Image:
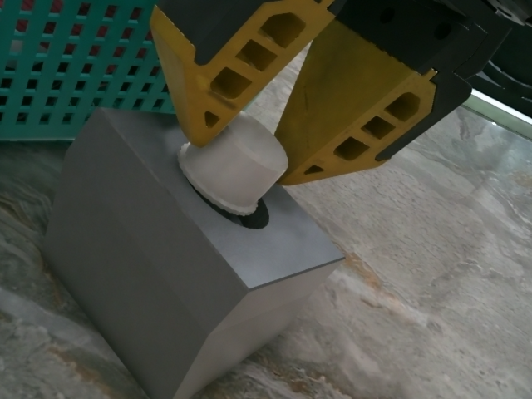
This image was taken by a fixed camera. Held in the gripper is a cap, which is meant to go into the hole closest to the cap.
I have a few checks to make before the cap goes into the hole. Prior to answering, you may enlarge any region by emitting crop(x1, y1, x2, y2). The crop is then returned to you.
crop(110, 80, 310, 280)
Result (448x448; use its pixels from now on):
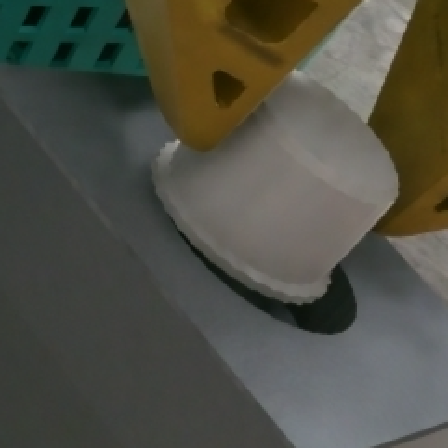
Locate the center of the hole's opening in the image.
[261, 246]
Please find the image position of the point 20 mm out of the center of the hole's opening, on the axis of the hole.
[341, 151]
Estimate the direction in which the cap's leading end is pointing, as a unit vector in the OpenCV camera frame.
[-0.63, 0.68, 0.39]
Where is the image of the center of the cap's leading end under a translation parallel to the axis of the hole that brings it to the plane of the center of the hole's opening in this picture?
[237, 227]
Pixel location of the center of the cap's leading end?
[240, 223]
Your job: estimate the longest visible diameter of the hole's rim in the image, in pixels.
240 px
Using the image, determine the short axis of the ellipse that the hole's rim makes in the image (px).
98 px
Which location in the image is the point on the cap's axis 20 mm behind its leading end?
[322, 129]
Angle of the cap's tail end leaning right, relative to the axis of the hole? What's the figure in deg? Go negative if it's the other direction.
+1.4
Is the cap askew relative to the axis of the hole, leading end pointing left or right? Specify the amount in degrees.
left, 1.4 degrees
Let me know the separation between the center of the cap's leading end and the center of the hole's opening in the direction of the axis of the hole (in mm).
0.9 mm
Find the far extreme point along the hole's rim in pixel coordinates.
[290, 210]
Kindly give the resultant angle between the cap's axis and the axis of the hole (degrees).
1.5 degrees
